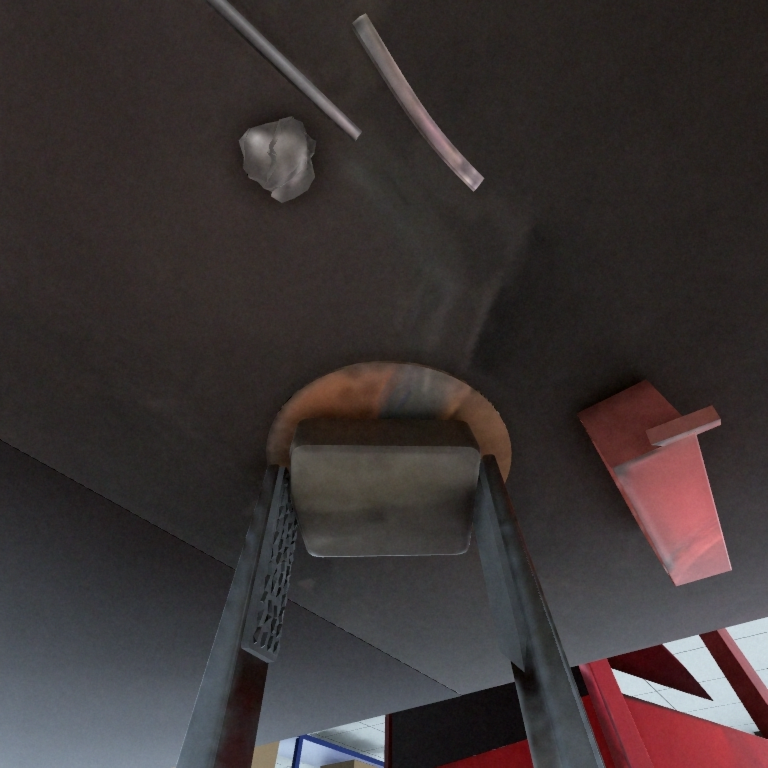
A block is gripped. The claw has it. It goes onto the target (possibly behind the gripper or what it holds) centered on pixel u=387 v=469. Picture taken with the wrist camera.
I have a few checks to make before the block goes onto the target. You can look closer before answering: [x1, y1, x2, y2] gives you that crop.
[190, 180, 610, 600]
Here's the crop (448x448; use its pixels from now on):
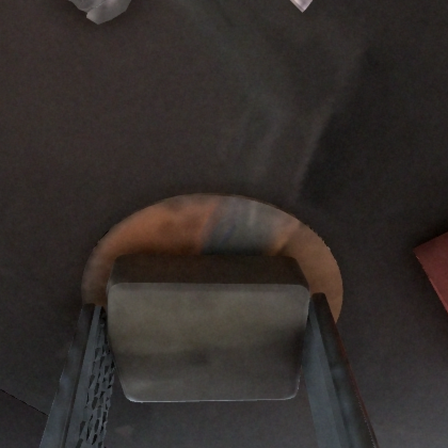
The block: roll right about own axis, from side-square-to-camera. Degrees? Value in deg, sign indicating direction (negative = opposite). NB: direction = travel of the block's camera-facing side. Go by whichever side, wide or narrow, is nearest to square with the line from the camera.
-1
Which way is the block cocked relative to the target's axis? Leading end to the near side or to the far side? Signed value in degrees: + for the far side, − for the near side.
-1
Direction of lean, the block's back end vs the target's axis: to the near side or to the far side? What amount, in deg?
1° to the far side
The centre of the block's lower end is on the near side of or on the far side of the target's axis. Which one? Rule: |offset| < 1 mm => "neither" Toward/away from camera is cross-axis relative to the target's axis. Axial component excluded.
neither
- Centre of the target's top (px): (210, 308)
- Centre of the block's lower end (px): (206, 319)
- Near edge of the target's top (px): (214, 194)
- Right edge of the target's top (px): (341, 312)
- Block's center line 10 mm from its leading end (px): (206, 343)
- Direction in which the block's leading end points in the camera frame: [-0.01, -0.55, 0.83]
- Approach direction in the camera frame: [0.02, -0.53, 0.85]
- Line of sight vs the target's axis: 46°
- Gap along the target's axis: 4.5 mm
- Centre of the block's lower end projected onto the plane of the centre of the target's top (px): (206, 309)
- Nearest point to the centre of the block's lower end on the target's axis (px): (210, 318)
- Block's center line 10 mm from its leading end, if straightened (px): (205, 342)
